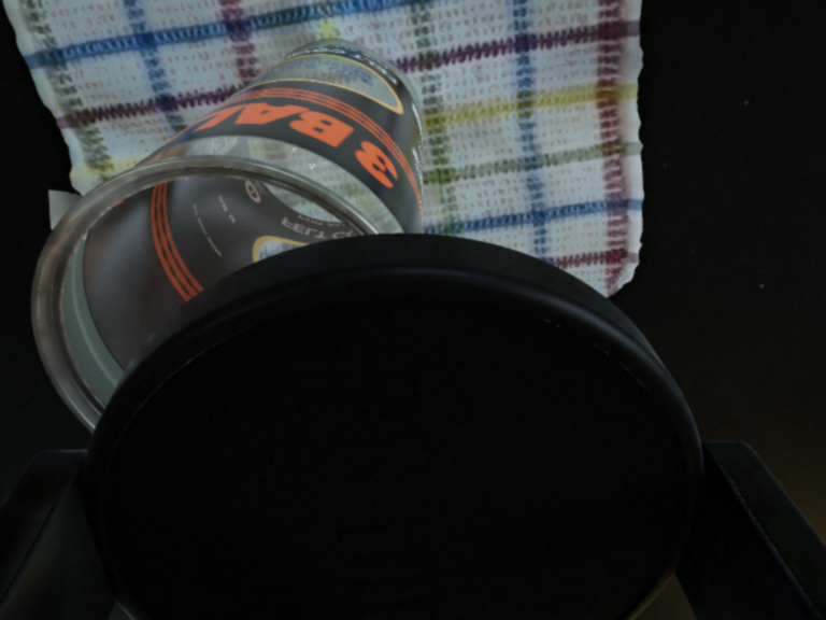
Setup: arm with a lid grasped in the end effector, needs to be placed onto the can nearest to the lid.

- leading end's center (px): (397, 490)
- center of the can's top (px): (232, 352)
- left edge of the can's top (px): (27, 304)
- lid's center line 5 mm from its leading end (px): (399, 517)
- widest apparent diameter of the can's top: 410 px
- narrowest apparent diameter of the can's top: 328 px
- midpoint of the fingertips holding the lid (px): (395, 456)
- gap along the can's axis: 36.7 mm
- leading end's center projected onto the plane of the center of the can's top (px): (403, 351)
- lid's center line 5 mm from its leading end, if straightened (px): (396, 516)

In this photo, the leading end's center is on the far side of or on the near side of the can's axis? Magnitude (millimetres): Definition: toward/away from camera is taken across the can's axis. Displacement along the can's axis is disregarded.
near side, 9.5 mm

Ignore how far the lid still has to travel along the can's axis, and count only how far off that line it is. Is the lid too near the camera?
Yes

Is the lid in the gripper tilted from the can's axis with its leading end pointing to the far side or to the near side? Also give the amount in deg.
near side, 1 deg
